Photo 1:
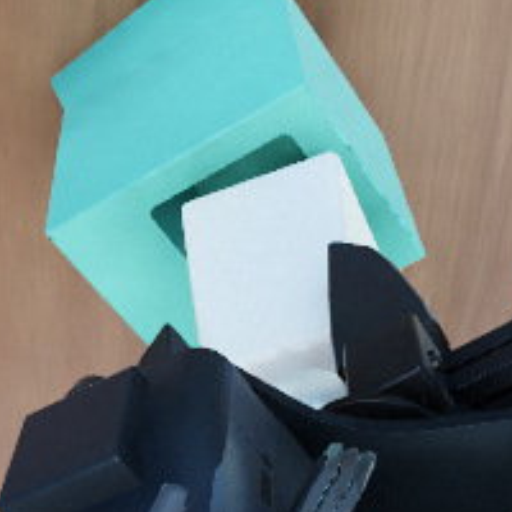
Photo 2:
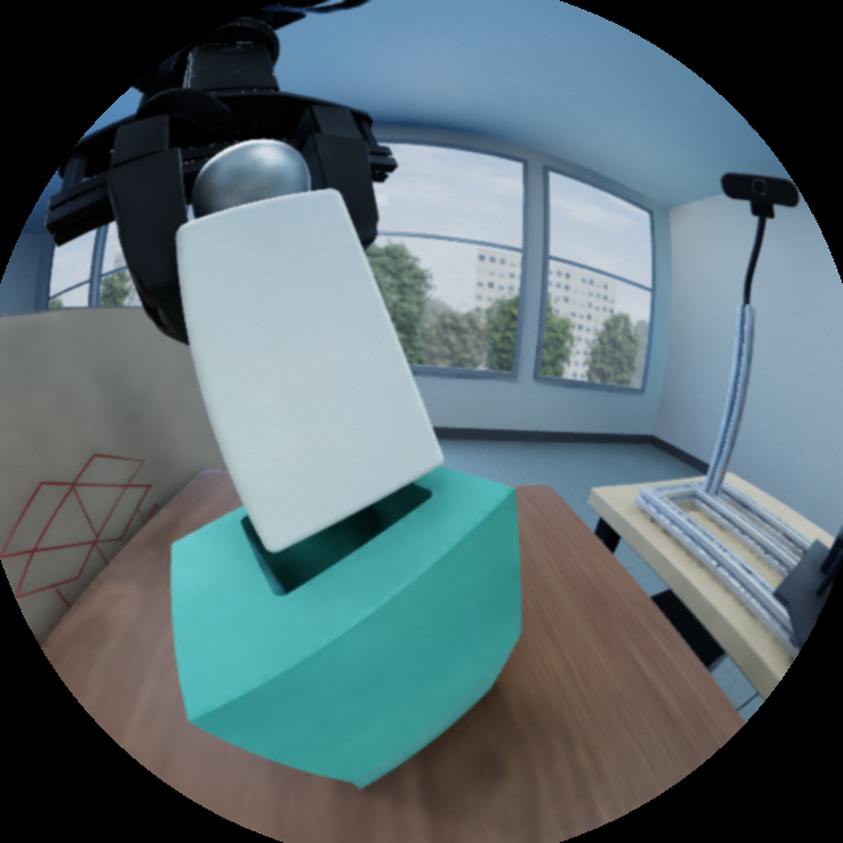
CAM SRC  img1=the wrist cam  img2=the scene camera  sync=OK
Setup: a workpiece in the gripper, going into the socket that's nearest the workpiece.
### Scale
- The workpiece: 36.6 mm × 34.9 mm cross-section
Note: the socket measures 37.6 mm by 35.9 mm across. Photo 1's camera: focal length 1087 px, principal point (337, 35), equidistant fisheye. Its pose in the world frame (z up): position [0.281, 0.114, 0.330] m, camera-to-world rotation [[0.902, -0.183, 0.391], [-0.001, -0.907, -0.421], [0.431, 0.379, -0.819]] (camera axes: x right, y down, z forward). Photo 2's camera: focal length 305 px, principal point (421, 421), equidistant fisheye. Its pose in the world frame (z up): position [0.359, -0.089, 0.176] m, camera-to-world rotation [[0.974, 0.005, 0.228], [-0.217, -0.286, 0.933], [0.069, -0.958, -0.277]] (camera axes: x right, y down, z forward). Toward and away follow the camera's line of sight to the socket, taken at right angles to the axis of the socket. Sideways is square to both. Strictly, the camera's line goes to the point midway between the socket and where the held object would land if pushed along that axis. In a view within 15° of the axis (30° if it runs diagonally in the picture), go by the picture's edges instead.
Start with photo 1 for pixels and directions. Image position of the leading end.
(284, 236)
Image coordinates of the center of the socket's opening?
(258, 226)
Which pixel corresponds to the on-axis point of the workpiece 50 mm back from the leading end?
(302, 386)
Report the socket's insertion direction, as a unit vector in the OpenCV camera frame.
[-0.14, -0.42, 0.90]
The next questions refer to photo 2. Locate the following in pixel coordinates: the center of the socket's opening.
(323, 510)
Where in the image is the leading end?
(336, 478)
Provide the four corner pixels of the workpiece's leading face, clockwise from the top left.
(259, 486), (377, 431), (449, 464), (270, 559)
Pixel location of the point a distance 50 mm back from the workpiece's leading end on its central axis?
(260, 254)
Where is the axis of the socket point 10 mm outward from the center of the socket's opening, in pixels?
(306, 473)
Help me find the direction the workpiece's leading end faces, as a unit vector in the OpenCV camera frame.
[0.26, 0.91, 0.33]
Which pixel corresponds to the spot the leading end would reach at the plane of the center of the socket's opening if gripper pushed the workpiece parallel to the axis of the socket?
(346, 501)
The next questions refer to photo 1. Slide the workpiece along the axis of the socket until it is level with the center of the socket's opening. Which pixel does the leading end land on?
(282, 220)
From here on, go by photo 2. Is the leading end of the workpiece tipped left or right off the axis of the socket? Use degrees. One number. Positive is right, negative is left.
+2
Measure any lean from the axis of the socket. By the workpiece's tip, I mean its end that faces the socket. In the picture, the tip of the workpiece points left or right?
right
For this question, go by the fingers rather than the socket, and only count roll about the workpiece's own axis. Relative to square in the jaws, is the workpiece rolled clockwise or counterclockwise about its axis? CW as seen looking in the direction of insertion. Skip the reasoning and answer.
Clockwise
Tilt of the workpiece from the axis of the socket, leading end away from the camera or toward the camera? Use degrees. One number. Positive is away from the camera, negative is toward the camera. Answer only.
-1
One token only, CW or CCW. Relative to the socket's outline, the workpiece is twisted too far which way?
CW
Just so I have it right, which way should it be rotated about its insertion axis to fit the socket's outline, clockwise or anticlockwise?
Anticlockwise
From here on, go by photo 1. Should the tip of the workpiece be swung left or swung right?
It should be swung left.
